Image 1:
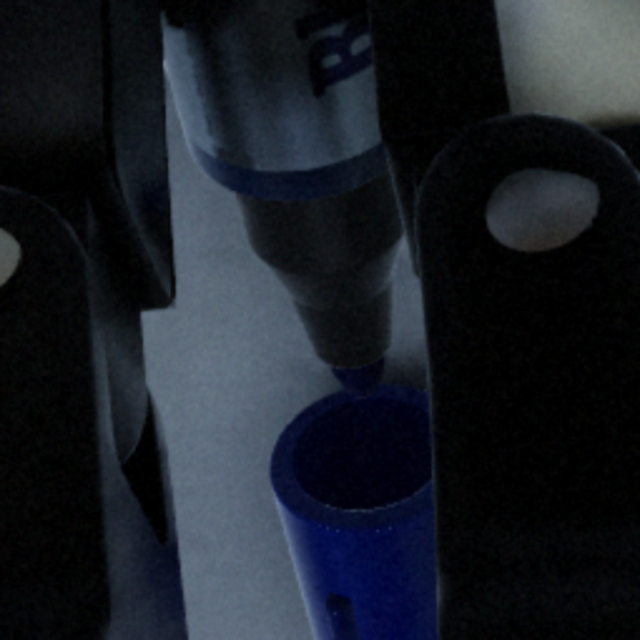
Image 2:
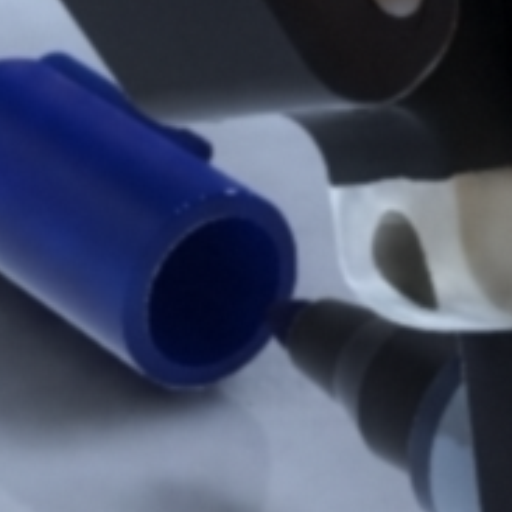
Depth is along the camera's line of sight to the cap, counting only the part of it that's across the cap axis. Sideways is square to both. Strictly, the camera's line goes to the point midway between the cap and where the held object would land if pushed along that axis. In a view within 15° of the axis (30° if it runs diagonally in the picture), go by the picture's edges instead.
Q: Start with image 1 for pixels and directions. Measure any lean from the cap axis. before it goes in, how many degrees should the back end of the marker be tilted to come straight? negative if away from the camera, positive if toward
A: -5°
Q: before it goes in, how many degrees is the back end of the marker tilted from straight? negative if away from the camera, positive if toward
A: +5°
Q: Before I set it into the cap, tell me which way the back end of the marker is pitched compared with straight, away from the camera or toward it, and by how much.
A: Toward the camera by 5°
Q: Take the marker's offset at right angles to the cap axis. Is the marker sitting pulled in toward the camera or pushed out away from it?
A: Pulled in toward the camera, 2 mm.
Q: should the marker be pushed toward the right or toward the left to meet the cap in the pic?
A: toward the left
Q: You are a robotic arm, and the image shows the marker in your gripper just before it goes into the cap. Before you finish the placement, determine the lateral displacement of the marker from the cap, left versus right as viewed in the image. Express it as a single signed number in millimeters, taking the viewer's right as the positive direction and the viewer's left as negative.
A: +1 mm
